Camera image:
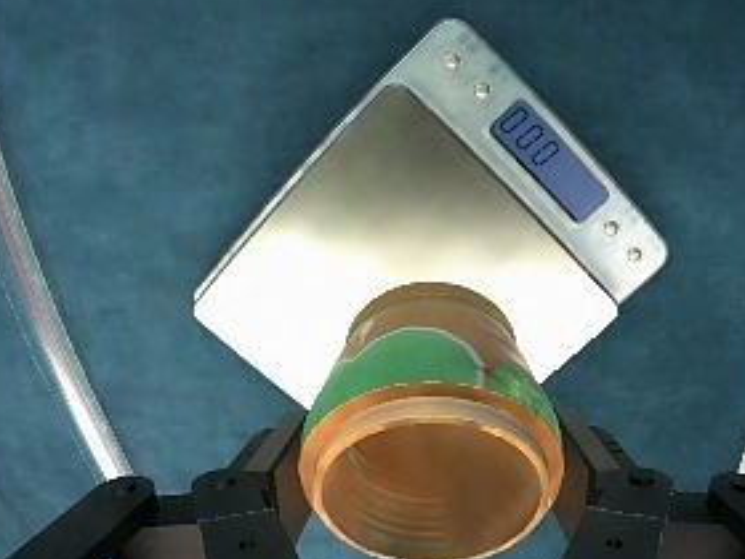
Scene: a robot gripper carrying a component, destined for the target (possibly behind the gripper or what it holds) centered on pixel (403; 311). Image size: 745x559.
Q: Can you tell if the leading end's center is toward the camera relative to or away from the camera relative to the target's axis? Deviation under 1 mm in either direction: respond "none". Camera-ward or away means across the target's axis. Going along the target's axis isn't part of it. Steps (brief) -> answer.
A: Leading end at x=430, y=354, target at x=403, y=311
Gap along the axis ≈ 19.9 mm
Pushed straight on, it lands at x=430, y=324
Its miss has a component of 11.4 px away from the camera
Scale that way ≈ 3.0 px/mm
Offset = 11.4 / 3.0 = 3.8 mm
Answer: Away

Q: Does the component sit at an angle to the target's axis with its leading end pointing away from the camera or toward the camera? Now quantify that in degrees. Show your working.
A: Leading end at x=430, y=354
50 mm back along its center line: x=431, y=496
If it were straight, that would be at x=433, y=468
The difference has a component of 30.4 px away from the camera
At about 3.62 px/mm, that's 30.4 / 3.62 = 8.4 mm
Its rear end leans asin(8.4 / 50) = 10° that way, so its leading end points toward the camera
Answer: Toward, 10°

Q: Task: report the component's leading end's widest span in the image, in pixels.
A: 174 px

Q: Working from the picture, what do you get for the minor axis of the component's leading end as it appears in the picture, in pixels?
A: 138 px

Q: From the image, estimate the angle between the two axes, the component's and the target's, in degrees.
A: 10°
